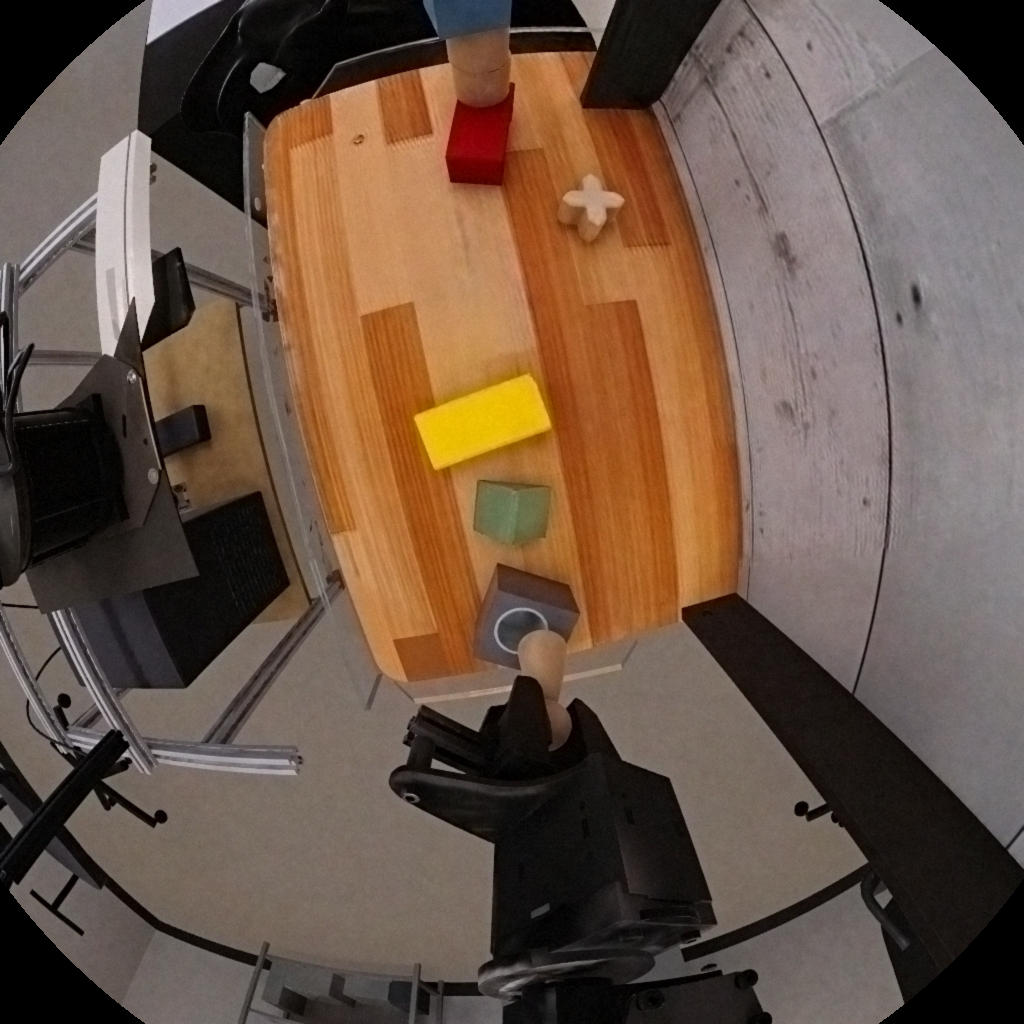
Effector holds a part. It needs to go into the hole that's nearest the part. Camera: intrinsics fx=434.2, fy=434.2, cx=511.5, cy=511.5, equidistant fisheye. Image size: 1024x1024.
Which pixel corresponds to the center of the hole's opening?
[521, 631]

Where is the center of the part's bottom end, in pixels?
[542, 650]

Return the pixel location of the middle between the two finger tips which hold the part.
[542, 706]

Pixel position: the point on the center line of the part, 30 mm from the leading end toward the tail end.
[544, 691]

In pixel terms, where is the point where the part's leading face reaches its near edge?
[539, 629]

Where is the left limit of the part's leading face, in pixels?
[517, 652]

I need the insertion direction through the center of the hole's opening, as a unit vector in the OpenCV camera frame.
[-0.04, -0.24, 0.97]

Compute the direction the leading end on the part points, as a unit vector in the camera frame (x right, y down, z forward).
[0.04, -0.30, 0.95]

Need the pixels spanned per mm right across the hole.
2.0

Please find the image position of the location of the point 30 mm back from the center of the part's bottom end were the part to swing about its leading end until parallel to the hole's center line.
[549, 687]

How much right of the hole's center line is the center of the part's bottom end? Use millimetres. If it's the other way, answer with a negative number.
8.8

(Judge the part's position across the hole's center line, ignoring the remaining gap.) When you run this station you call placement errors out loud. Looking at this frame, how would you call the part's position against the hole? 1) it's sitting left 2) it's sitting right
2

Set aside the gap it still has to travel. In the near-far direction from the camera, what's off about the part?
It's too far from the camera.

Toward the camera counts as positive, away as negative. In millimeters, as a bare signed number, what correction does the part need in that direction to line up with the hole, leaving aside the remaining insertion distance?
1.6

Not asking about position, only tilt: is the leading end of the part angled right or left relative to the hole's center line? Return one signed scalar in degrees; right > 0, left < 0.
5

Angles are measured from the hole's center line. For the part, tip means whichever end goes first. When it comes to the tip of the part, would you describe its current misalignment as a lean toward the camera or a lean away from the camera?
Toward

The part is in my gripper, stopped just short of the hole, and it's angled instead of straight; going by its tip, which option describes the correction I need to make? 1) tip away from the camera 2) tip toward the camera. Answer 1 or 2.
1
